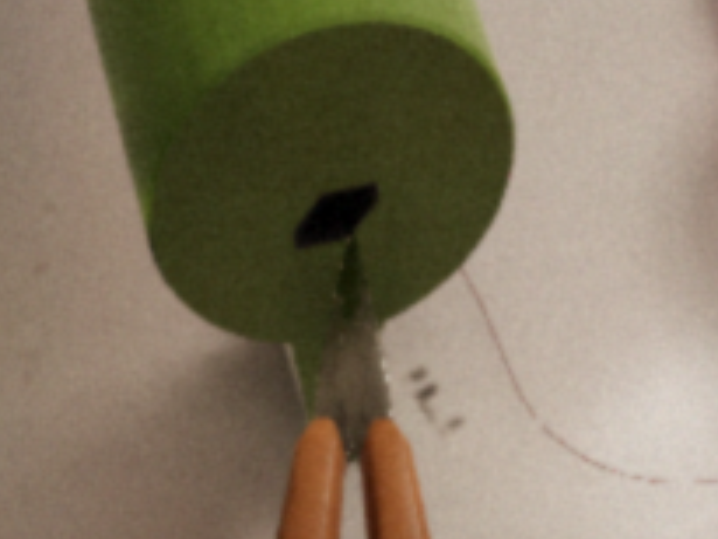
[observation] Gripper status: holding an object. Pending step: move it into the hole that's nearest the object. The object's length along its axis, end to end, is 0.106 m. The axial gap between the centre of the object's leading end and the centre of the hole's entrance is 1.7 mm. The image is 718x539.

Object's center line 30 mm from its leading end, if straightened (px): (419, 452)
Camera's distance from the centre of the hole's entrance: 11.5 cm
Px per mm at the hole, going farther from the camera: 6.5
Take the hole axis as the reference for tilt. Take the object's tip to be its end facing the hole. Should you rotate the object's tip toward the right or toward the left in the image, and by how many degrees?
Toward the left, 14°
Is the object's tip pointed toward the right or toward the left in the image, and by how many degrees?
Toward the right, 14°
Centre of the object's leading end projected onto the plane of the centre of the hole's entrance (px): (347, 215)
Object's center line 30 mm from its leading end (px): (353, 461)
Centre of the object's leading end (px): (351, 227)
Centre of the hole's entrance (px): (335, 217)
